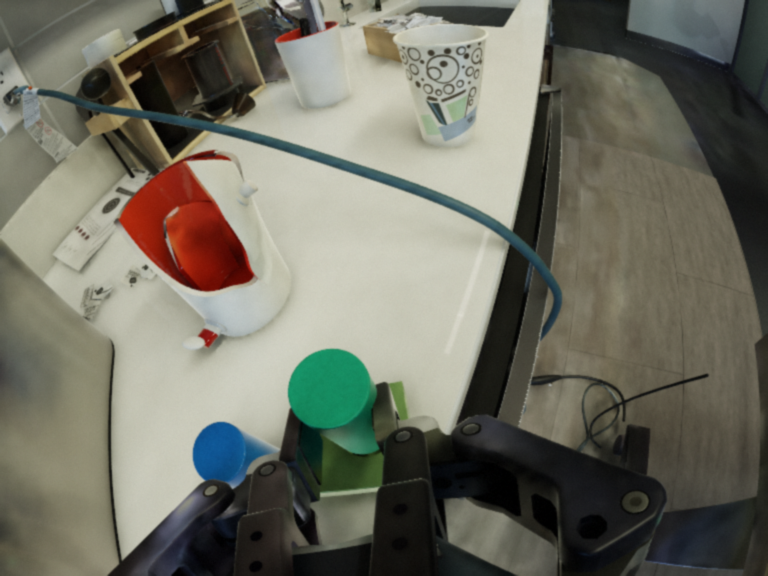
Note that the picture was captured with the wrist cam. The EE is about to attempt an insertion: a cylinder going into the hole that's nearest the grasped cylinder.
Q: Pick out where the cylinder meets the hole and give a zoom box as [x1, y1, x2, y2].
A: [290, 340, 440, 490]
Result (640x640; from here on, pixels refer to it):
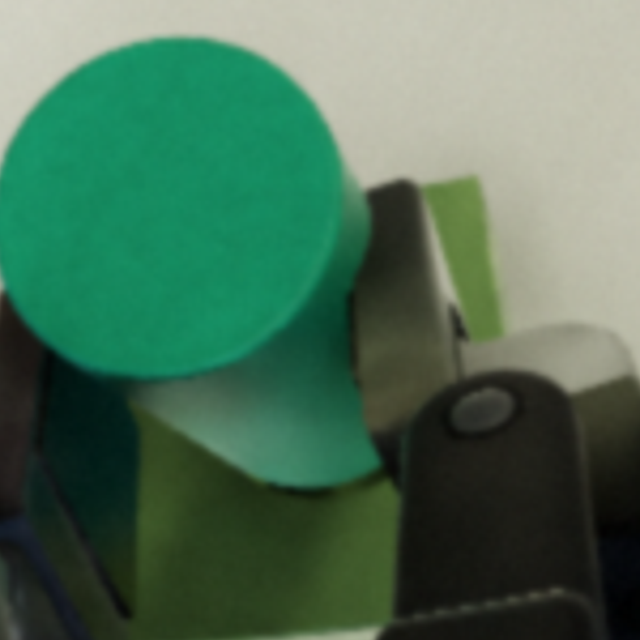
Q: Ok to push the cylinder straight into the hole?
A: Yes. It's lined up and straight, so push it straight in.
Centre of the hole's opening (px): (323, 374)
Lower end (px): (311, 364)
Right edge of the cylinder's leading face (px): (439, 360)
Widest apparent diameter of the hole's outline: 253 px
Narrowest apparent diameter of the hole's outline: 238 px
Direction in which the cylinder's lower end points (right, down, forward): [0.15, 0.56, 0.82]
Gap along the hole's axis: 6.0 mm
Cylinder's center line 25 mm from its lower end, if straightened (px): (258, 304)
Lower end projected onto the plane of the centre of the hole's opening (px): (322, 376)
